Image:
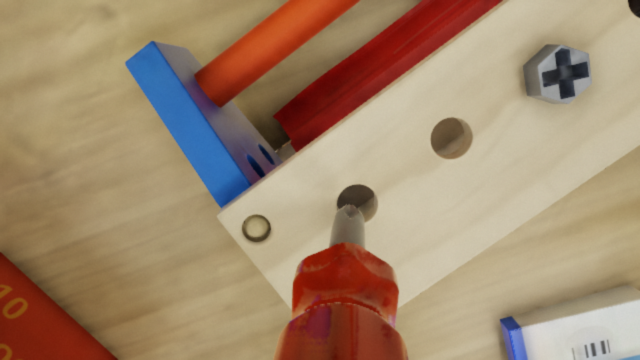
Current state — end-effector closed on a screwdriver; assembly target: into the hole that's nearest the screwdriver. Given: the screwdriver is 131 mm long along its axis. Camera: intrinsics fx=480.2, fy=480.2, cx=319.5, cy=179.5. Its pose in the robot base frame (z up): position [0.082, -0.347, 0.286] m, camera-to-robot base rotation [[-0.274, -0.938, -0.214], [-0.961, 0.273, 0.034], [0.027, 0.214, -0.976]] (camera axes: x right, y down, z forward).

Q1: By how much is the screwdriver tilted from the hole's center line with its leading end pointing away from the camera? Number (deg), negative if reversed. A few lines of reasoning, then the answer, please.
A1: Leading end at (349, 209)
50 mm back along its center line: (345, 283)
If it were straight, that would be at (367, 266)
The difference has a component of 9.8 px away from the camera
At about 3.87 px/mm, that's 9.8 / 3.87 = 2.5 mm
Its rear end leans asin(2.5 / 50) = 3° that way, so its leading end points towards the camera
Answer: -3
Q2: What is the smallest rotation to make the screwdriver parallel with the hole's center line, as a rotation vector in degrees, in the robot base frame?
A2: [7, 3, 0]
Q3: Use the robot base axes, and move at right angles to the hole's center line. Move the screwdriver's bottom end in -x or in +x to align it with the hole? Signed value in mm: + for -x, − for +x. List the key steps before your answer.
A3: Move right ≈ 3.3 mm, along [0.06, -1.00, 0.00]
Move away from the camera ≈ 1.9 mm, along [-1.00, -0.06, 0.00]
x: 3.3 × 0.06 + 1.9 × -1.0 = -1.7 mm
Answer: 1.7
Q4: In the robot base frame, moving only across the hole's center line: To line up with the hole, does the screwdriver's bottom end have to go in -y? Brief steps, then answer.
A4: Move right ≈ 3.3 mm, along [0.06, -1.00, 0.00]
Move away from the camera ≈ 1.9 mm, along [-1.00, -0.06, 0.00]
y: 3.3 × -1.0 + 1.9 × -0.06 = -3.4 mm
Answer: Yes
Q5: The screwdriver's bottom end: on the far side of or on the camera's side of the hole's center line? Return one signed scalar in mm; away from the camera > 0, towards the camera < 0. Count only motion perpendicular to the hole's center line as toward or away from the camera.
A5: -1.9
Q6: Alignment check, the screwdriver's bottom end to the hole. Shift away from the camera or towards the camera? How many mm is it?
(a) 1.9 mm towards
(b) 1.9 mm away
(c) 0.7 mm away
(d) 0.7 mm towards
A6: b
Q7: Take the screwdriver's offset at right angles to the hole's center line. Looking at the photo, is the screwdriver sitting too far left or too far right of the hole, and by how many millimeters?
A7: Too far left, 3.3 mm
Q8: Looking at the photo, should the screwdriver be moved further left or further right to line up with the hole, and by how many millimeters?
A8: Further right, 3.3 mm
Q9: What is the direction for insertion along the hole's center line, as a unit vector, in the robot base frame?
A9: [0.00, 0.00, -1.00]
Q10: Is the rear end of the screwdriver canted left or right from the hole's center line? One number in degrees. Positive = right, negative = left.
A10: -7
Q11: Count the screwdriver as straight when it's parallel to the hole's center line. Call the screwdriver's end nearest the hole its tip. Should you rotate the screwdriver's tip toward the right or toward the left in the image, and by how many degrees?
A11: Toward the left, 7°
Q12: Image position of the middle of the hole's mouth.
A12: (357, 204)
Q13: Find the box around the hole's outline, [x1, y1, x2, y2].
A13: [337, 184, 377, 223]
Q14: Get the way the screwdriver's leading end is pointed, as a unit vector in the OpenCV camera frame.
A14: [0.08, -0.30, 0.95]
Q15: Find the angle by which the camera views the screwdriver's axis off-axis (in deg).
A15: 21 deg
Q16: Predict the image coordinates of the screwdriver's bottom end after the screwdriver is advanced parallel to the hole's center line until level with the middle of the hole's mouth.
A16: (347, 202)
